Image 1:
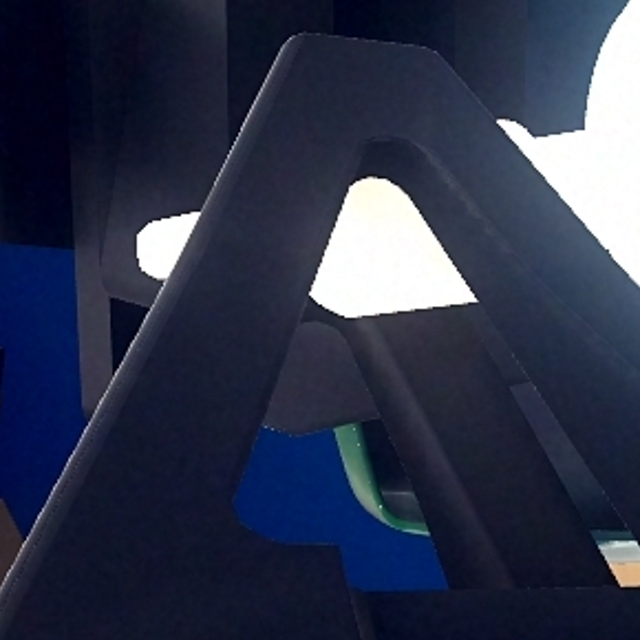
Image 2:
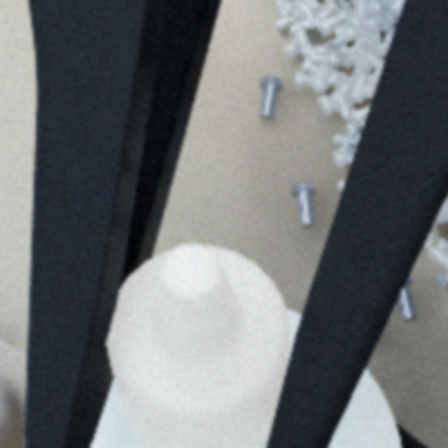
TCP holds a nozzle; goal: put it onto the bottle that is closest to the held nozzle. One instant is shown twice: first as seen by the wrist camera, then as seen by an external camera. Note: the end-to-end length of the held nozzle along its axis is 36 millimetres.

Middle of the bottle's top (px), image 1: (527, 203)
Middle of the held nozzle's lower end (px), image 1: (511, 208)
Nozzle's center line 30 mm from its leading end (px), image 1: (210, 244)
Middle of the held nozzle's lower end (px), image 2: (204, 380)
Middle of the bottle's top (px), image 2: (218, 409)
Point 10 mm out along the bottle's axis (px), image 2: (218, 378)
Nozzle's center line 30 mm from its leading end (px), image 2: (201, 300)
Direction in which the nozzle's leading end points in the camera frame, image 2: [-0.08, 0.36, 0.93]
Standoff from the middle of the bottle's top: 3.5 mm
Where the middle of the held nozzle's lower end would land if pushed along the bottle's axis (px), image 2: (204, 390)
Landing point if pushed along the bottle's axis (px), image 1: (541, 202)
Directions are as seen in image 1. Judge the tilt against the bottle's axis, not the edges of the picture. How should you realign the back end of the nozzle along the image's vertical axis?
Tilt it down
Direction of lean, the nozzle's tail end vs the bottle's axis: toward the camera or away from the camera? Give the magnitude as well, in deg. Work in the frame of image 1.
Away, 4°
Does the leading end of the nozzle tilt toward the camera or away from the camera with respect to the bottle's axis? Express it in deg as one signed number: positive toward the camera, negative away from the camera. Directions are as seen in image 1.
+4
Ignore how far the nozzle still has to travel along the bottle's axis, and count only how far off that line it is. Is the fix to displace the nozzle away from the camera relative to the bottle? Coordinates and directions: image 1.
Yes
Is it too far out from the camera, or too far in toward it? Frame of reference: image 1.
Too far in toward the camera, 2.4 mm.
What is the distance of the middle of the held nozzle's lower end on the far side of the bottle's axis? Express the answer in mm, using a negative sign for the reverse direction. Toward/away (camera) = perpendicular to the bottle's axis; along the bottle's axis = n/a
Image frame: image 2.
+2.0
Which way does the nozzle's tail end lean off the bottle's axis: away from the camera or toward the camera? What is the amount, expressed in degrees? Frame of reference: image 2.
Toward, 6°
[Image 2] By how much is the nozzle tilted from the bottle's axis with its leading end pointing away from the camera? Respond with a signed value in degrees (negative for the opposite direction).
+6
